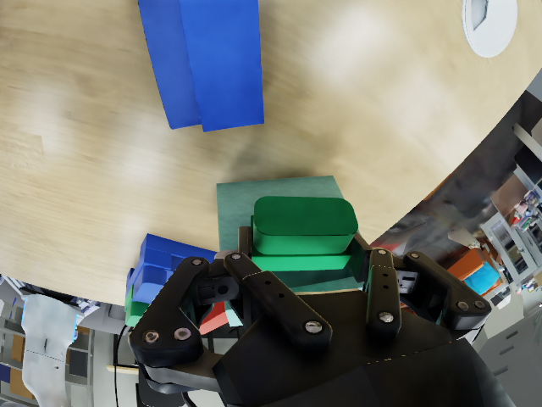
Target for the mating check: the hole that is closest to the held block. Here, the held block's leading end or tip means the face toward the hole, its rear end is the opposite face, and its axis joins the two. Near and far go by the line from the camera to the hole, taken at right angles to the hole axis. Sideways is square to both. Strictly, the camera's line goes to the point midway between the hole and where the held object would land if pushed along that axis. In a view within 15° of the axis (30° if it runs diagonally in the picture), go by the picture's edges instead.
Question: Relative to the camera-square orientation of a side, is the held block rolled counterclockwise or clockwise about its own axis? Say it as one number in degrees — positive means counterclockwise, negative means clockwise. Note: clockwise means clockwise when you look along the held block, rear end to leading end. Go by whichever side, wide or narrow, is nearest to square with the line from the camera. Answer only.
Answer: 21

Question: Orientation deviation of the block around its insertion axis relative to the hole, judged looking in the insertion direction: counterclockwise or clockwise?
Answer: clockwise

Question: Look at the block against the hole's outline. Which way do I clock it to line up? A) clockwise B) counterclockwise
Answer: B

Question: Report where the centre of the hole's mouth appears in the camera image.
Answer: (314,261)

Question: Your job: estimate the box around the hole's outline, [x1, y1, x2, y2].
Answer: [265, 236, 362, 290]

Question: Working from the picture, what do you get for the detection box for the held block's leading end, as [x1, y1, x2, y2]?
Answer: [250, 231, 343, 271]

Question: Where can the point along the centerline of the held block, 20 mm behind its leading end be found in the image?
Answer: (301,234)

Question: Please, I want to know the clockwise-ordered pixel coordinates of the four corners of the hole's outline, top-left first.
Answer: (265,247), (347,236), (362,274), (273,290)

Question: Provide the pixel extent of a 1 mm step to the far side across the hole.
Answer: 1.2

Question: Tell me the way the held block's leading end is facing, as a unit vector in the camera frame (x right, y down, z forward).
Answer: [-0.08, 0.65, 0.75]

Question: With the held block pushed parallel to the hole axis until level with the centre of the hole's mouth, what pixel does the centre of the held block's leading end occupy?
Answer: (294,257)

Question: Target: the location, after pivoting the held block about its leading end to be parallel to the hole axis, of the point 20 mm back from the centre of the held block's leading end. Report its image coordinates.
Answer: (301,233)

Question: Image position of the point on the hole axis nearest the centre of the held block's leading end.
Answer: (317,254)
